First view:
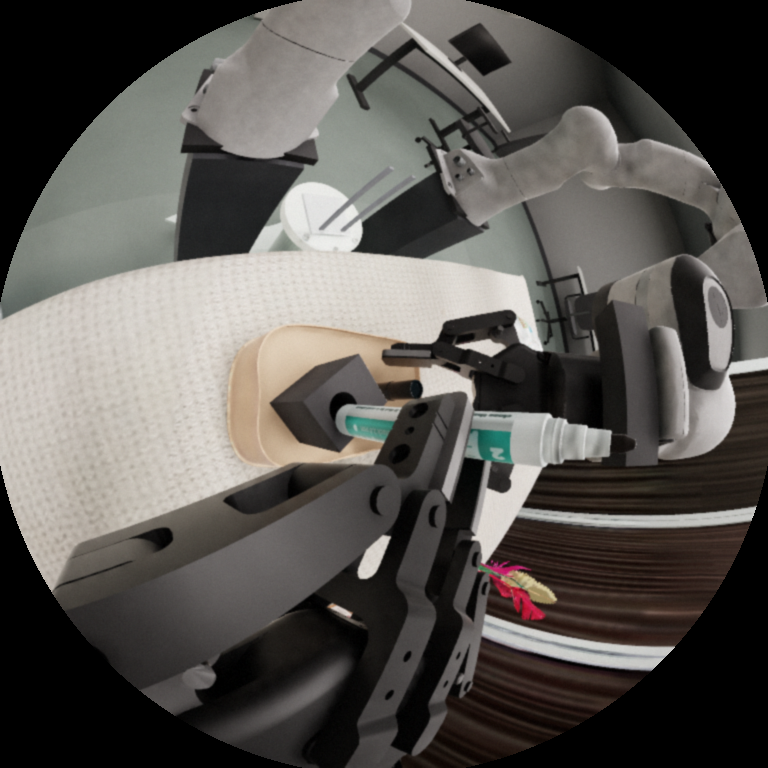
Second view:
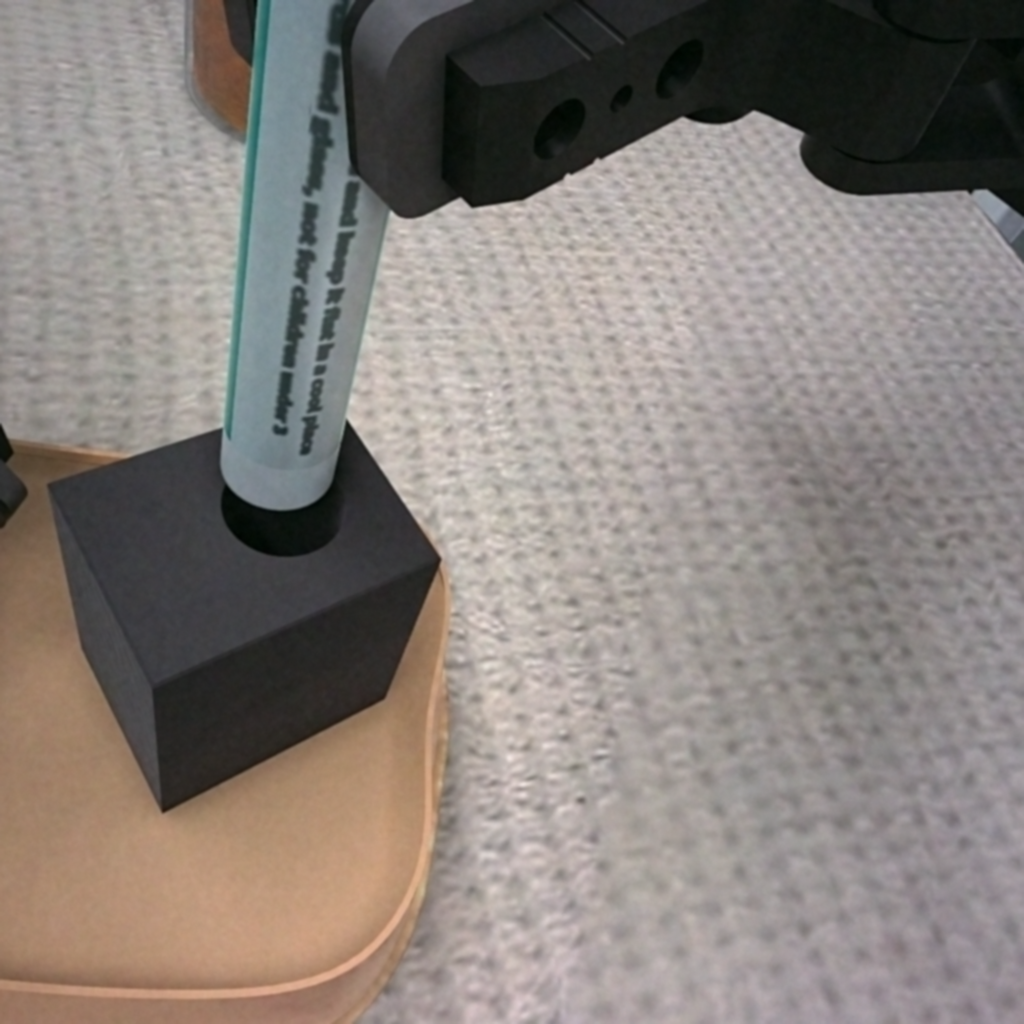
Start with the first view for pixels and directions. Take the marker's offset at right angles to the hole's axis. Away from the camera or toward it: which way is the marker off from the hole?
away
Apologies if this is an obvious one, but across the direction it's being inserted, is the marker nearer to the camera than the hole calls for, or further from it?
further
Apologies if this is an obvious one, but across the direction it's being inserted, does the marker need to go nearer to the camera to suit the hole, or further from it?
nearer
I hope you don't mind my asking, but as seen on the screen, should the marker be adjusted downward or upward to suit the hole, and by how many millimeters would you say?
Upward, 5.8 mm
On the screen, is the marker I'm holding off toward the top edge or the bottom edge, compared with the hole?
bottom
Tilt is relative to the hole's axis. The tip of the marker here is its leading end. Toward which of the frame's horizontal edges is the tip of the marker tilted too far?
Toward the top edge
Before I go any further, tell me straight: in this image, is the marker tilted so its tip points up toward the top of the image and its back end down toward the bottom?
Yes
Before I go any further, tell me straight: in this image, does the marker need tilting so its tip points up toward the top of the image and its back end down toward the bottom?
No
